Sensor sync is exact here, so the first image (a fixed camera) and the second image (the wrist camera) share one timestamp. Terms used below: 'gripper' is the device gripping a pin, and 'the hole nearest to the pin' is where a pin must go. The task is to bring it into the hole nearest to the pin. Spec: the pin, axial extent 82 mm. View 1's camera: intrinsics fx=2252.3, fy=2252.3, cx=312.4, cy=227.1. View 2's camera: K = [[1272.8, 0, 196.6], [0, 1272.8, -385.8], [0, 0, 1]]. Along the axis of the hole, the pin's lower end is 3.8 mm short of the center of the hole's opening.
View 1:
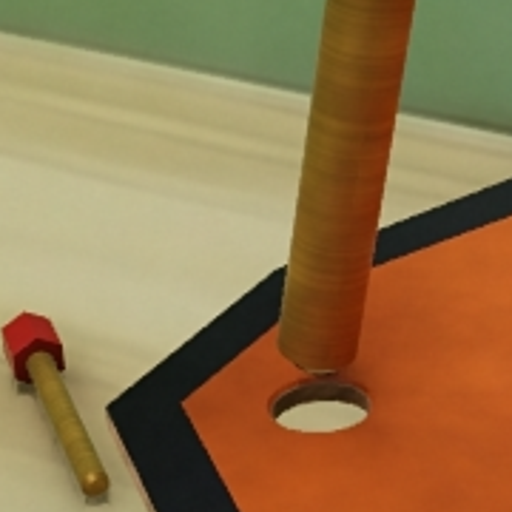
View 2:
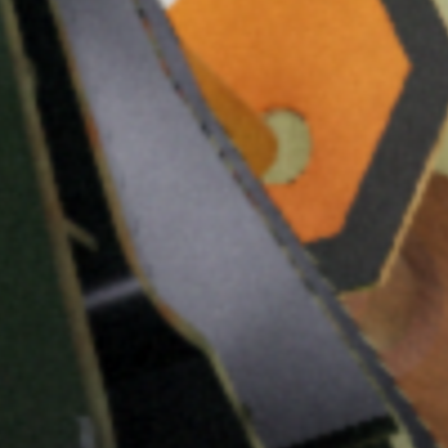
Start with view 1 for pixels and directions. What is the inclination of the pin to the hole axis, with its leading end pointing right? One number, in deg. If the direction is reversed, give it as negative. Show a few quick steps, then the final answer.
Leading end at [315, 359]
30 mm back along its center line: [356, 92]
If it were straight, that would be at [295, 77]
The difference has a component of 59.6 px right
At about 10.87 px/mm, that's 59.6 / 10.87 = 5.5 mm
Its tail end leans asin(5.5 / 30) = 11° that way, so its leading end points left
Final answer: -11
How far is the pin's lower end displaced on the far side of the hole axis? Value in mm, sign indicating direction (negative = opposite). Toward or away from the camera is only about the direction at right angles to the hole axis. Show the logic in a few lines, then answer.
View 1: leading end at [315, 359], hole at [321, 403]
View 2: leading end at [255, 155], hole at [276, 145]
Let g be the gap along the axis, d the offset away from view 1's camera, and s the offset to the right in view 1
s ≈ -0.3 mm
In view 1 it looks 4.4 mm out along the axis: 0.86 g + 0.51 d = 4.4
In view 2 it looks 2.3 mm across the axis (down is positive): 0.96 d - 0.27 s = 2.3
Solving: g = 3.7 mm, d = 2.3 mm
Final answer: 2.3
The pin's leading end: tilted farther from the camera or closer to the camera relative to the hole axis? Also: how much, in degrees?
Farther, 6°
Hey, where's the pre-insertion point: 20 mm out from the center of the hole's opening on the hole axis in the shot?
[308, 221]
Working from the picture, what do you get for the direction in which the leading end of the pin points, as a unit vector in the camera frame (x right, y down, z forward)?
[-0.12, 0.84, 0.52]
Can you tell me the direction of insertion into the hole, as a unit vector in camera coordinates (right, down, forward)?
[0.06, 0.90, 0.44]
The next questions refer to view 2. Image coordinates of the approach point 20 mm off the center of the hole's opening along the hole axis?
[215, 111]
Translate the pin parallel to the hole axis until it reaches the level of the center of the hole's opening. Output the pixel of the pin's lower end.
[266, 161]
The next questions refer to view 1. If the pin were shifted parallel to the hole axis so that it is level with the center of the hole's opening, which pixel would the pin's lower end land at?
[317, 392]
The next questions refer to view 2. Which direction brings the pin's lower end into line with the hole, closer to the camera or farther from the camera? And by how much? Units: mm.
Closer, 0.4 mm
